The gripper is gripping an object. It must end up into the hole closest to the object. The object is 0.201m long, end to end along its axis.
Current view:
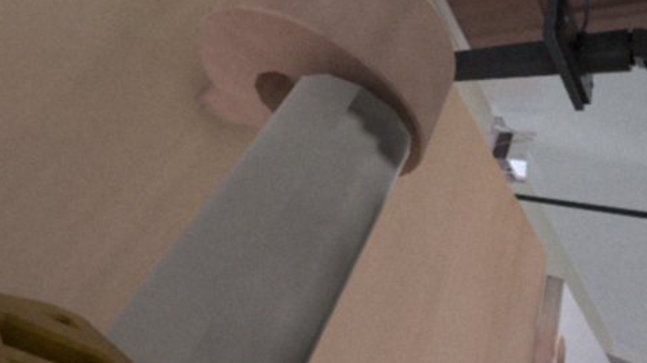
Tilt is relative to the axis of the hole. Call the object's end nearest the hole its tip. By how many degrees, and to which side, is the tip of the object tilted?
3° to the right
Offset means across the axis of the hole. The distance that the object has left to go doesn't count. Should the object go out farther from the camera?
Yes
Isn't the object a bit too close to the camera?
Yes
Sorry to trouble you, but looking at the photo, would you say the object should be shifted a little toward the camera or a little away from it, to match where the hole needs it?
away
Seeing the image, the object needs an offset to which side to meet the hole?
The left
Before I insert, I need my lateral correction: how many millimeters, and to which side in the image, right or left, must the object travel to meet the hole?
11.0 mm, left
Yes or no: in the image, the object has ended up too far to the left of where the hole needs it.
No
